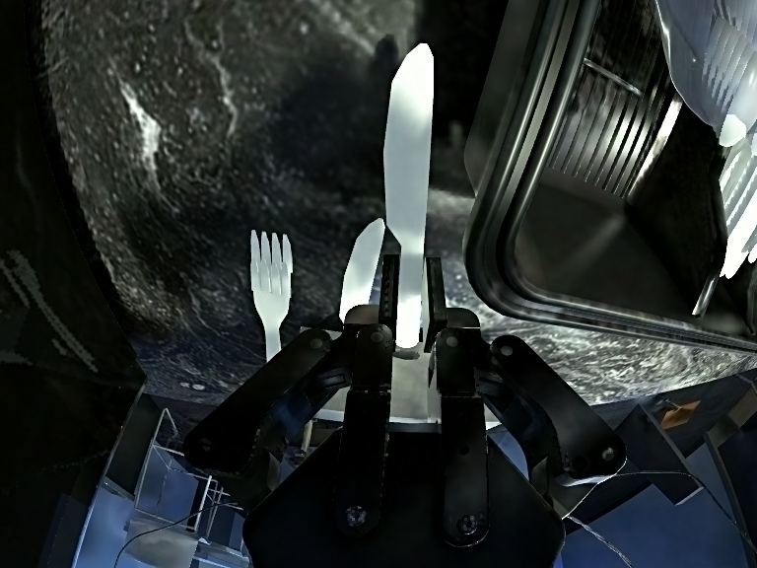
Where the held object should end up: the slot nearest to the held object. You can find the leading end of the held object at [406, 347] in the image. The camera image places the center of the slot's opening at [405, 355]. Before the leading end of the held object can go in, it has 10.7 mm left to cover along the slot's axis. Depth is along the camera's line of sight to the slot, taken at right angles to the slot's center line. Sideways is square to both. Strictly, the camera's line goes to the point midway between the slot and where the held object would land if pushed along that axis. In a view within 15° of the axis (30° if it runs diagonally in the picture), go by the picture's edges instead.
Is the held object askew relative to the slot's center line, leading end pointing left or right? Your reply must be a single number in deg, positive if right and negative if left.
16.0

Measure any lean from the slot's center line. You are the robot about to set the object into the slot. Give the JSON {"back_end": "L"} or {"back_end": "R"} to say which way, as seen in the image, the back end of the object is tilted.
{"back_end": "L"}

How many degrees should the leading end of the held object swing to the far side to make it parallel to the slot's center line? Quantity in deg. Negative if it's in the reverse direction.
7.1
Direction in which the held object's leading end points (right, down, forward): [0.04, 0.73, 0.68]
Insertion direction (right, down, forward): [-0.14, 0.54, 0.83]
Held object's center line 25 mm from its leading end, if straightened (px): [417, 327]
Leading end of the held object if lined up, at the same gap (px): [409, 348]
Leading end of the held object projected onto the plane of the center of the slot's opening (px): [402, 354]
